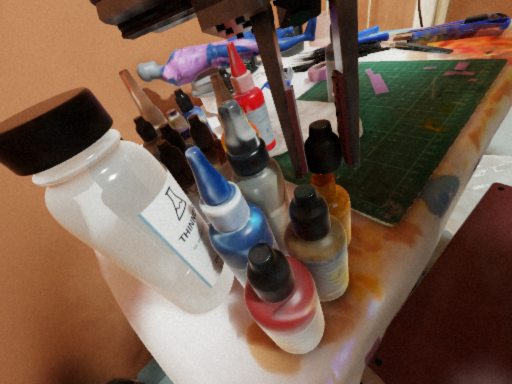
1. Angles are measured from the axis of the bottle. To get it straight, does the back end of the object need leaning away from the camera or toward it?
Toward the camera
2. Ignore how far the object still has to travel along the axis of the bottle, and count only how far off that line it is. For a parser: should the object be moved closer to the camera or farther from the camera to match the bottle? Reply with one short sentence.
It should be moved farther from the camera.
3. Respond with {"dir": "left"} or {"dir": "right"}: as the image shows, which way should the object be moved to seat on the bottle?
{"dir": "left"}
